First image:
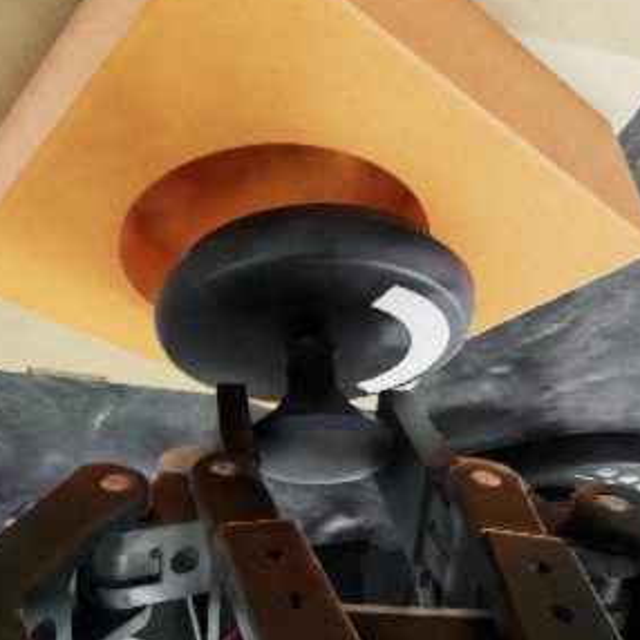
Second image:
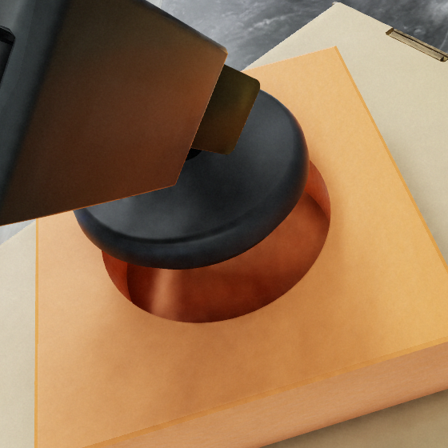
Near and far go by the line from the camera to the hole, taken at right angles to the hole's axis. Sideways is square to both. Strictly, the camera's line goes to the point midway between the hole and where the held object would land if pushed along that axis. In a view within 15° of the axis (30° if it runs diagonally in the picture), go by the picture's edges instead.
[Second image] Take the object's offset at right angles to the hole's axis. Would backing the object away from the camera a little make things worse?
Yes

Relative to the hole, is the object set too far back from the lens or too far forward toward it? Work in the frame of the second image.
Too far back from the lens, 9.8 mm.

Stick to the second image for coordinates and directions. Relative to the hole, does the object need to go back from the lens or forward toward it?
Forward toward the lens, 9.8 mm.

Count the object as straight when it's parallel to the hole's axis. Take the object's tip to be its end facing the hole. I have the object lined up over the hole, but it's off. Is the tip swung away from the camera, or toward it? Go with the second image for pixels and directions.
Toward the camera.

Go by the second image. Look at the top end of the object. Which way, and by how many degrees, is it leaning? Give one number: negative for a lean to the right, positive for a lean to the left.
-2°

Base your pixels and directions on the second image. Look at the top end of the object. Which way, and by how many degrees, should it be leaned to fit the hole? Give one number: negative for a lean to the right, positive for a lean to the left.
+2°

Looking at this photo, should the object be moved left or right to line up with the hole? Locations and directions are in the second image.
It should be moved right.

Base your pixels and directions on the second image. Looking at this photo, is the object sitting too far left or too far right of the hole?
It's sitting too far left.

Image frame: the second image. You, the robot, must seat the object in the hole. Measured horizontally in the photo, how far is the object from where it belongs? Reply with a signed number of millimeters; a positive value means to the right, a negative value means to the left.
-1.7 mm
